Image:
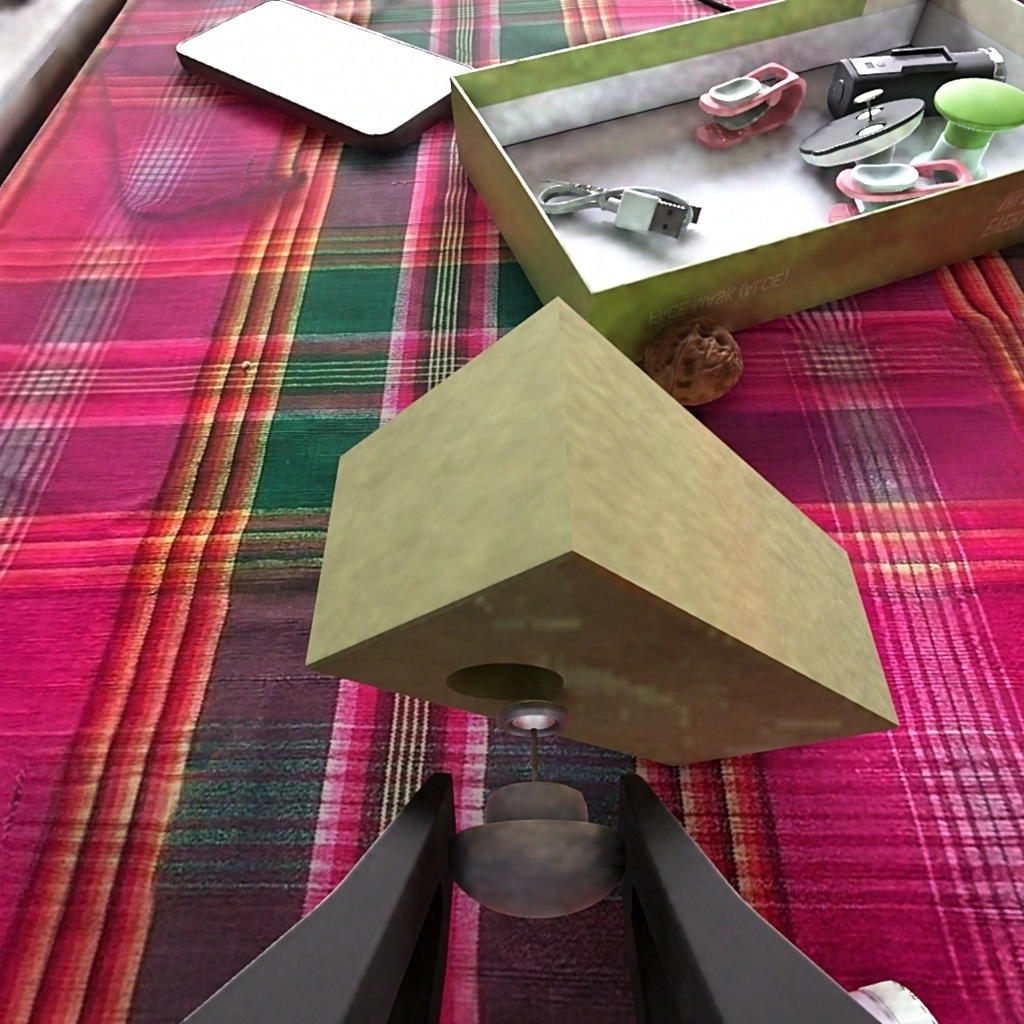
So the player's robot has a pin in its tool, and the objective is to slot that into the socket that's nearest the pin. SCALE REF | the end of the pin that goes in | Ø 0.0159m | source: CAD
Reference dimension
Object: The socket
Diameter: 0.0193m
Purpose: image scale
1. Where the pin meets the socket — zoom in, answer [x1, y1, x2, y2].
[260, 530, 710, 980]
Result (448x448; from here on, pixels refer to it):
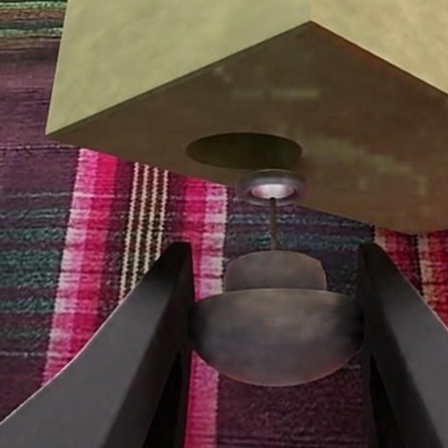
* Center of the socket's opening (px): [243, 152]
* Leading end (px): [272, 178]
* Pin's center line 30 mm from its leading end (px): [277, 383]
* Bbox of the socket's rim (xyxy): [184, 132, 302, 169]
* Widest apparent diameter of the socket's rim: 117 px
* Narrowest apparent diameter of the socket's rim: 36 px
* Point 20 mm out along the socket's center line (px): [243, 285]
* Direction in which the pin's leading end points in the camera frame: [-0.01, -0.80, 0.60]
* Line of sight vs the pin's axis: 70.0 degrees
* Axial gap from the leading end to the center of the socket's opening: 2.6 mm
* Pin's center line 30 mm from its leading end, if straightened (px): [275, 384]
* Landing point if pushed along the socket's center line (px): [271, 163]
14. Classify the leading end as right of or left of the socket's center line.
Right
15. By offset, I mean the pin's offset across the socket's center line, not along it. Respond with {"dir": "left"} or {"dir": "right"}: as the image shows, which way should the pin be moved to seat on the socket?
{"dir": "left"}
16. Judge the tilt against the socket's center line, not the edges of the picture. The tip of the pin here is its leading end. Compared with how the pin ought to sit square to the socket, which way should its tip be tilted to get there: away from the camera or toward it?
Toward it
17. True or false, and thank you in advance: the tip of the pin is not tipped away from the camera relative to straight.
False
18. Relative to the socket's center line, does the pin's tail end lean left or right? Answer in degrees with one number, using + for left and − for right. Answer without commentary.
-0.3
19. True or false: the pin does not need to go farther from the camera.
True
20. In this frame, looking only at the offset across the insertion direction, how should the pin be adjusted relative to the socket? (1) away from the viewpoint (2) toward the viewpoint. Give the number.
2
